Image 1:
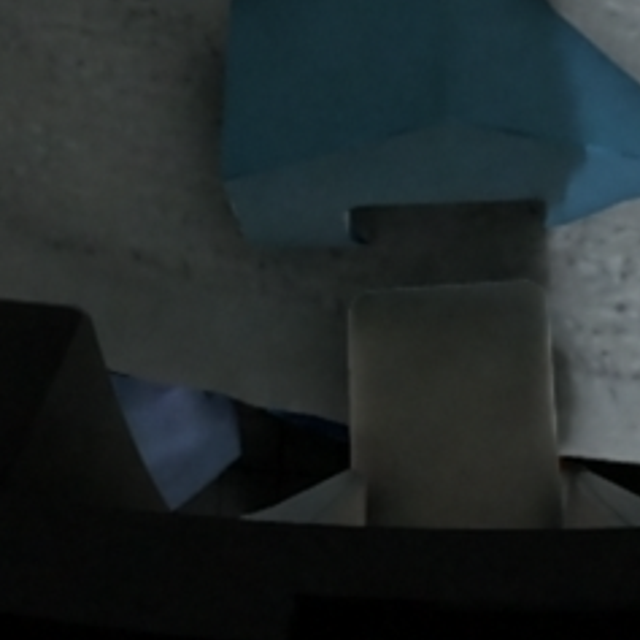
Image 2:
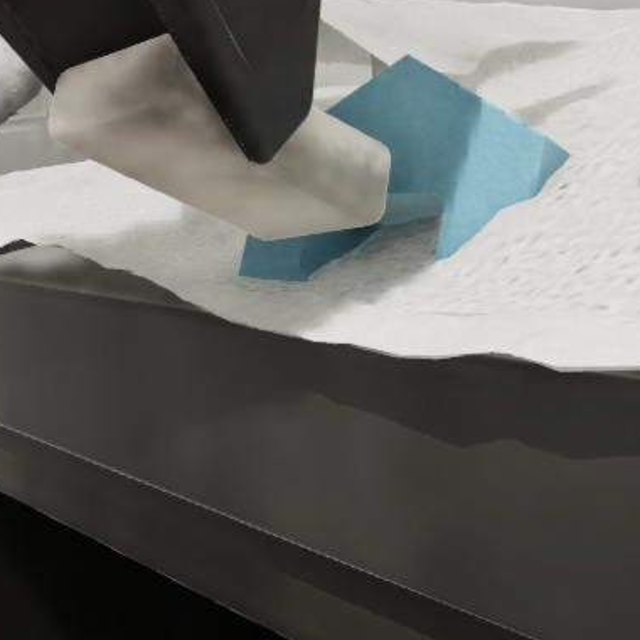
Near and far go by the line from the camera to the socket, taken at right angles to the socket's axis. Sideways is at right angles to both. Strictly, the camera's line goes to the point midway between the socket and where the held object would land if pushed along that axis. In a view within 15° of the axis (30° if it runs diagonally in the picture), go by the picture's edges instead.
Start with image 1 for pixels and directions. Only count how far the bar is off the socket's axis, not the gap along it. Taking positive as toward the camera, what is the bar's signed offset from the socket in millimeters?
+3.3 mm
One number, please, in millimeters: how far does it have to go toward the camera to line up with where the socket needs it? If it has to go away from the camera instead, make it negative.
-3.3 mm
